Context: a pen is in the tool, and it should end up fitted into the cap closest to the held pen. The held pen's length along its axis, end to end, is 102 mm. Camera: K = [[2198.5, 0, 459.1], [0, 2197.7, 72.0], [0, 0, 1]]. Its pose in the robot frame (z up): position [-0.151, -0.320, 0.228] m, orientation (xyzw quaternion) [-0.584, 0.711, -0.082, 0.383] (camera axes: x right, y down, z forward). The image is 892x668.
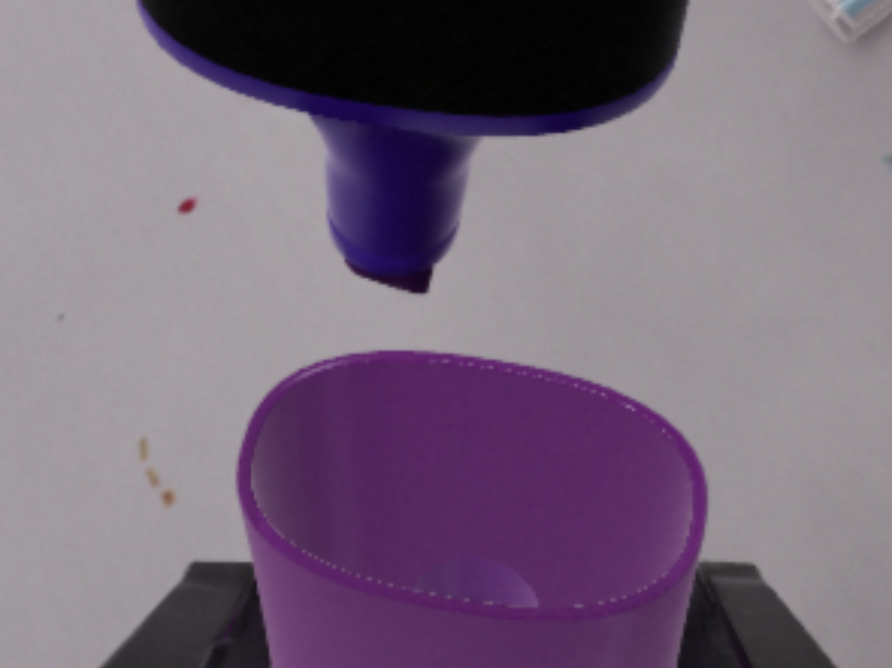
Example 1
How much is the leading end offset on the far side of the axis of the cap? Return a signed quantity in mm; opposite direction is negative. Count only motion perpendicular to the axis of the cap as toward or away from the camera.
12.0
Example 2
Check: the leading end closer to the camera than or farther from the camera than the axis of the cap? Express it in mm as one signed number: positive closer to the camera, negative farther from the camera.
-12.0
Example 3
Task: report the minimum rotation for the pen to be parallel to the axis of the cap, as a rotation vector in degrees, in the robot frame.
[-4, 1, 0]
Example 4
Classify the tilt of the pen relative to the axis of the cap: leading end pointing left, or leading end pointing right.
left
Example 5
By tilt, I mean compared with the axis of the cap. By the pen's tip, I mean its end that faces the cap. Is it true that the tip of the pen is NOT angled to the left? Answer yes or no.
no
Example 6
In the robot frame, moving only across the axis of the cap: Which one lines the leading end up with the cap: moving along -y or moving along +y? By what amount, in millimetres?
4.0 mm -y
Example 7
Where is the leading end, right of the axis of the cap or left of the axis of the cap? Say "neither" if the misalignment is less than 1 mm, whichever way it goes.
left
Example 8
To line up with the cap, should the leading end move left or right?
right
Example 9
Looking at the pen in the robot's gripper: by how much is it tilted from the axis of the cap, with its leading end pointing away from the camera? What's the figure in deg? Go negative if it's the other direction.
1
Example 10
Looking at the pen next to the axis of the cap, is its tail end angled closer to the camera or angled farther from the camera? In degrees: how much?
1° closer
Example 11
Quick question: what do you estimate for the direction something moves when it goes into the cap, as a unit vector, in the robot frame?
[0.00, 0.45, -0.90]
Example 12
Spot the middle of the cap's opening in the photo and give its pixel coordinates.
(471, 478)
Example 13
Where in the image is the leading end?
(390, 284)
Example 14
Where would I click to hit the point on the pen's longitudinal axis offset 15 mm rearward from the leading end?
(401, 130)
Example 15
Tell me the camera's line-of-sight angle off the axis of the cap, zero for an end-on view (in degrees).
29
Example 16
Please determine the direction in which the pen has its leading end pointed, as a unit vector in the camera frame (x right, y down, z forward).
[-0.07, 0.63, 0.77]
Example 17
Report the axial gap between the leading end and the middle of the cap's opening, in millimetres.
2.2
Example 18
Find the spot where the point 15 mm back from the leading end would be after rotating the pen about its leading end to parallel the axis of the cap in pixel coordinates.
(382, 128)
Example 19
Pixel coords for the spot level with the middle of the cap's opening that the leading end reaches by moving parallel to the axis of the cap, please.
(391, 304)
